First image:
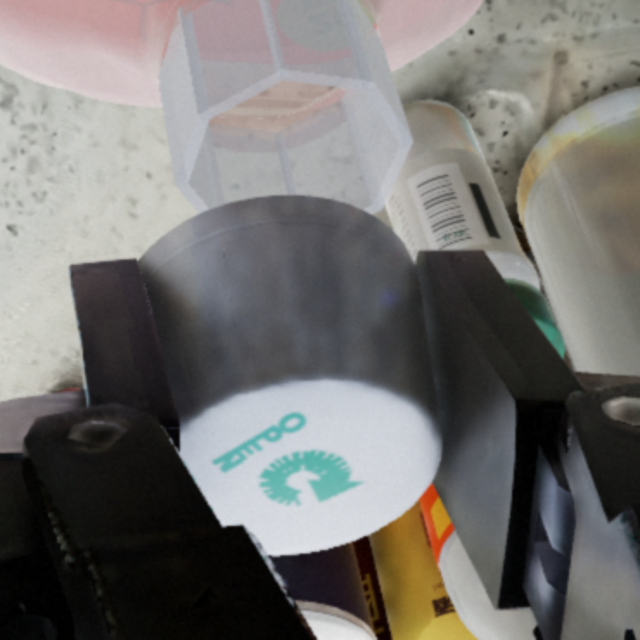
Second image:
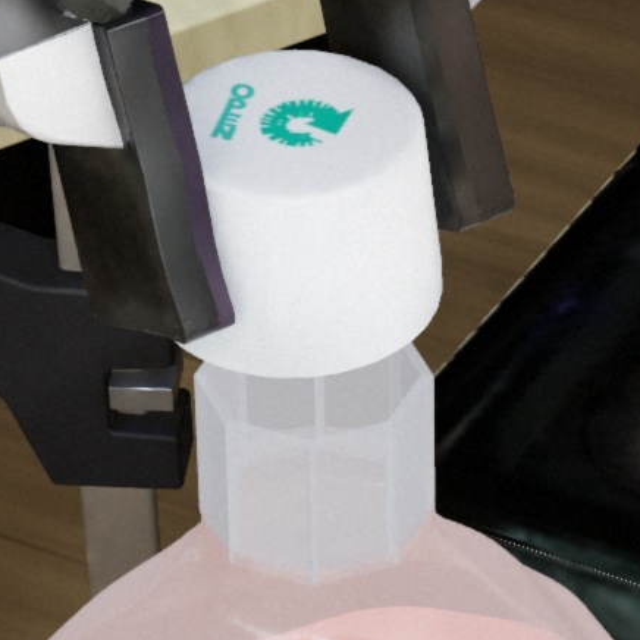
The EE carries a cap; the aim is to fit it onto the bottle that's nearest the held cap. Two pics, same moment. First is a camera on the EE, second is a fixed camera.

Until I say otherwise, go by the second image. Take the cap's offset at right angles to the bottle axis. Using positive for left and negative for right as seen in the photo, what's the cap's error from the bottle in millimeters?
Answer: +1.7 mm

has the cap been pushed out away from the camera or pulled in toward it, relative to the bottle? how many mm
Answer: pulled in toward the camera, 7.1 mm

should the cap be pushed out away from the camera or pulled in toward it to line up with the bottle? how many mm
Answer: pushed out away from the camera, 7.1 mm
